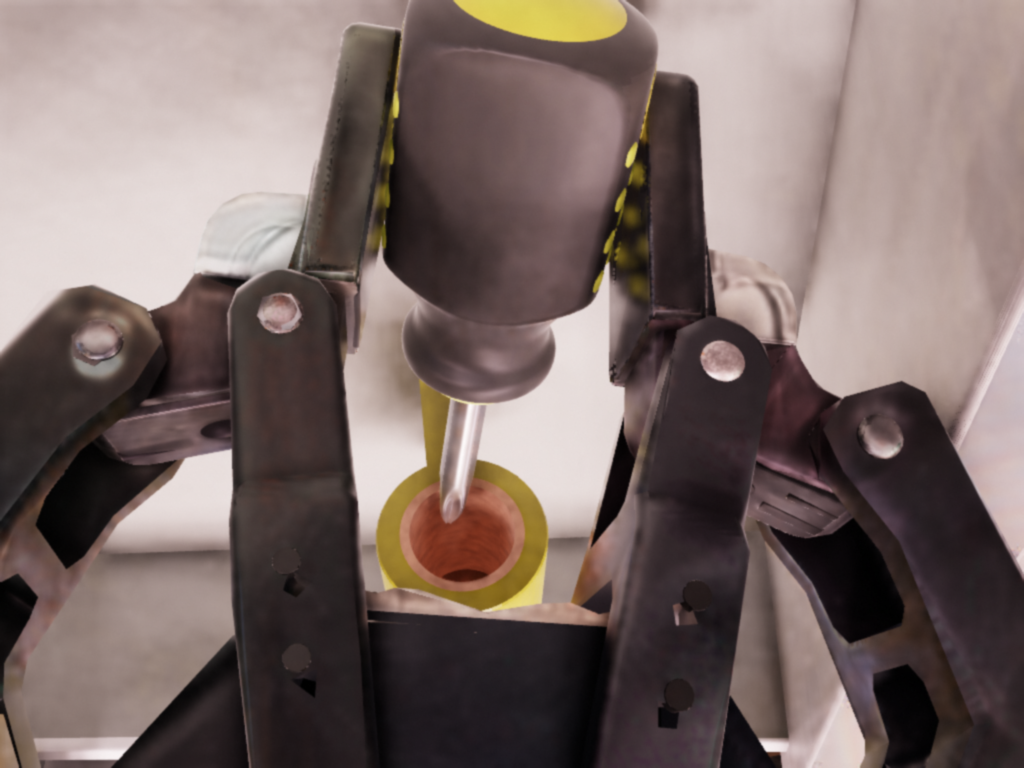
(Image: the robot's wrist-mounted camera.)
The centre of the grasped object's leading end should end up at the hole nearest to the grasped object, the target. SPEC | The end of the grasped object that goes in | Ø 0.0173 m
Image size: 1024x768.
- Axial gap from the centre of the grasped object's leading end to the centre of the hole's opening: 0.05 cm
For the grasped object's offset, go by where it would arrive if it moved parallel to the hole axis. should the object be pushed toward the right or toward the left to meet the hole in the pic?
toward the right
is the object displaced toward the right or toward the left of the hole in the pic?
toward the left
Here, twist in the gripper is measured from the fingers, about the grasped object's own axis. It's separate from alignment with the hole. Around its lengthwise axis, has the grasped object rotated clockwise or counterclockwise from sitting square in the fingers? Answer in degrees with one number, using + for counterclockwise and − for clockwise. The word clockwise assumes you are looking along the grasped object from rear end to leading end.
3
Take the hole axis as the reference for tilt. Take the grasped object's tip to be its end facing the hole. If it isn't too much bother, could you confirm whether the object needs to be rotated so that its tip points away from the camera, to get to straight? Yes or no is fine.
Yes
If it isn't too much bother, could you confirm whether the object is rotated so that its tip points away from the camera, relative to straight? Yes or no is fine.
No
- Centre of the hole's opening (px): [462, 532]
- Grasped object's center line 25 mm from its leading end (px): [464, 427]
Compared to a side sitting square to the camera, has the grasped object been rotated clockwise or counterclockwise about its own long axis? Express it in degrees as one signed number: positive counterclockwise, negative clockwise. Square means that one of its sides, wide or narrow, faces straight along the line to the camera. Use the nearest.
8
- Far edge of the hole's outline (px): [459, 485]
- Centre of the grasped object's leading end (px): [448, 520]
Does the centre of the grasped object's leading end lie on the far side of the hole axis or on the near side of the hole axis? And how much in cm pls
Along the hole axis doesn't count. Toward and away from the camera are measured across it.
0.23 cm to the far side
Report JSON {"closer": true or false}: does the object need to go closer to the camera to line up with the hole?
{"closer": true}
